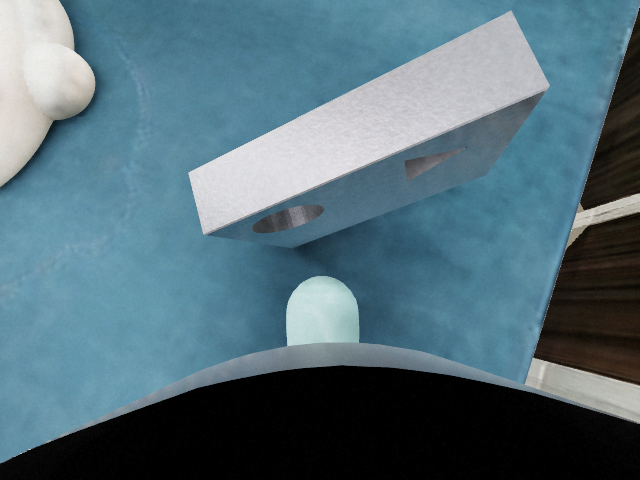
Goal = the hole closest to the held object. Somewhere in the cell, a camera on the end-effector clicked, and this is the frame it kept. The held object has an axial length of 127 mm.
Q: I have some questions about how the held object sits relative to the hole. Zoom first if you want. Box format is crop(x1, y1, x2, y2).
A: crop(200, 140, 430, 370)
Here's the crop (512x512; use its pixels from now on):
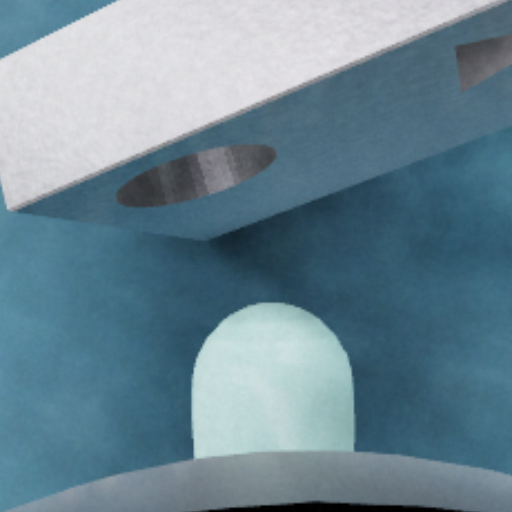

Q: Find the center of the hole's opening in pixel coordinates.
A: (197, 177)

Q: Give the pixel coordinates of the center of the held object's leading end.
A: (270, 302)

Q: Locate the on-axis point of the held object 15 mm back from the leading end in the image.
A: (272, 377)

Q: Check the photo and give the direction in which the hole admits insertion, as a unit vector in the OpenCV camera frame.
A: [-0.30, -0.94, 0.18]

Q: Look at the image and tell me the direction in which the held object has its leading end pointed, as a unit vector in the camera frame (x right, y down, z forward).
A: [-0.02, -1.00, 0.08]

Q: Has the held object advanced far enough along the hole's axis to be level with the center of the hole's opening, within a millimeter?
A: no

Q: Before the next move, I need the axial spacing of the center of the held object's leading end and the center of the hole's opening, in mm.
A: 28.7

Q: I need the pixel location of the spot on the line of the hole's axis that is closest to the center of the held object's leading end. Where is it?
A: (237, 311)

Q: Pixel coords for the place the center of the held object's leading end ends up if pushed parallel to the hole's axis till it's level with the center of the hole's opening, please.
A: (229, 171)

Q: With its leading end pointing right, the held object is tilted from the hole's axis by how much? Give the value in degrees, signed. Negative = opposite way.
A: 16

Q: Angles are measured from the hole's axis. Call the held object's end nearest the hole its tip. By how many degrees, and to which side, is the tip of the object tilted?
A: 16° to the right

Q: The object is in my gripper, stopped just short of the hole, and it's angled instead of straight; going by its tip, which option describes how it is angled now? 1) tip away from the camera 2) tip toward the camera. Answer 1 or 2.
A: 2

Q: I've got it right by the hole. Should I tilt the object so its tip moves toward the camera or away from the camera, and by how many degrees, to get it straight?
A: Tip away from the camera, 7°

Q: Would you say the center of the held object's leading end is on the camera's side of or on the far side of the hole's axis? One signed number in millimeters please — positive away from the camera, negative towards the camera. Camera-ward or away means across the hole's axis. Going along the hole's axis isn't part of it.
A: 2.2

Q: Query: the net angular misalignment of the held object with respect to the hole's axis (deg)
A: 17
